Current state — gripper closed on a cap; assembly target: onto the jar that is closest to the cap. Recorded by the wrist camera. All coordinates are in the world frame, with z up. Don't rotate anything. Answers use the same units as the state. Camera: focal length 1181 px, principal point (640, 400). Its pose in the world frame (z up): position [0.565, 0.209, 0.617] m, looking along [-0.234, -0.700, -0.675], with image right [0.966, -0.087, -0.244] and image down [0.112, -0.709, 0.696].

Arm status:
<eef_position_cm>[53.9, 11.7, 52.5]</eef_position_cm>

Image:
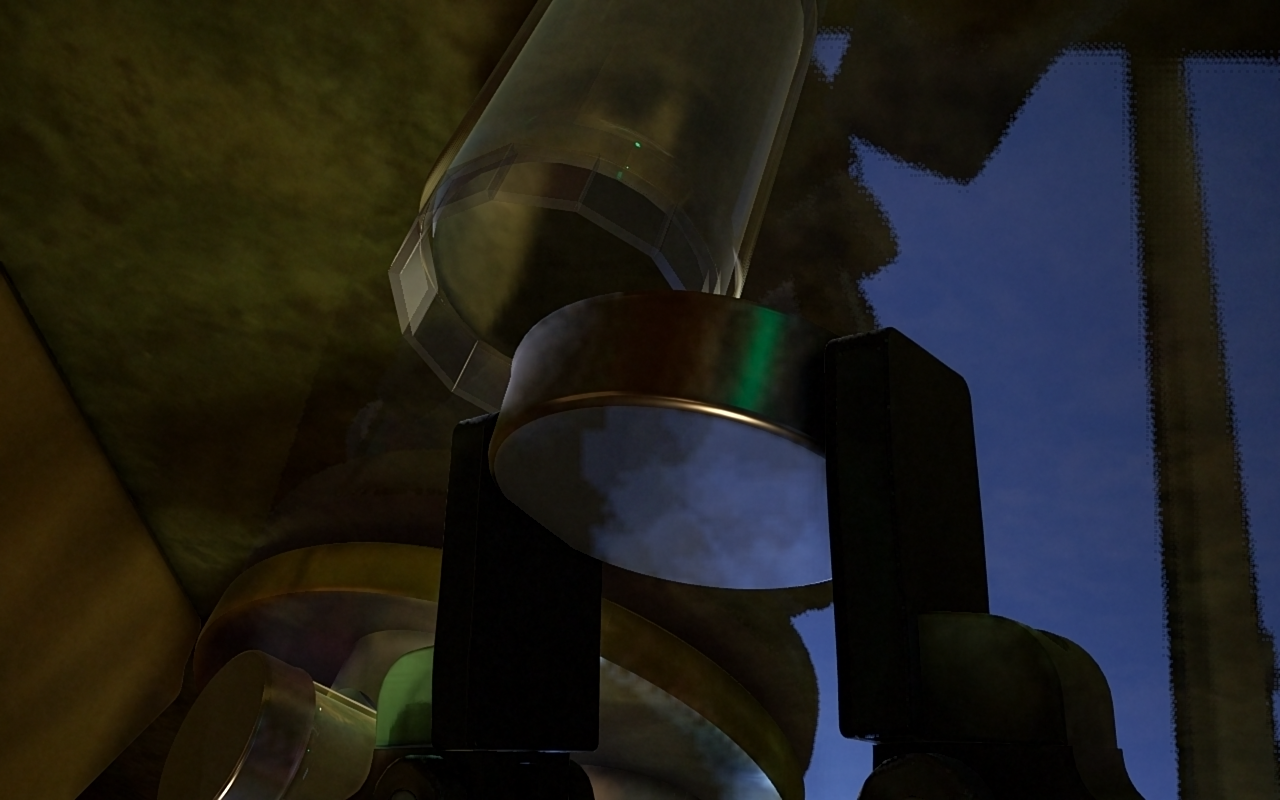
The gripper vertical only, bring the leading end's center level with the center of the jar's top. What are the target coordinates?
[53.9, 11.7, 51.9]
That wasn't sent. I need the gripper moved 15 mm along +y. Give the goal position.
[53.9, 13.2, 52.5]
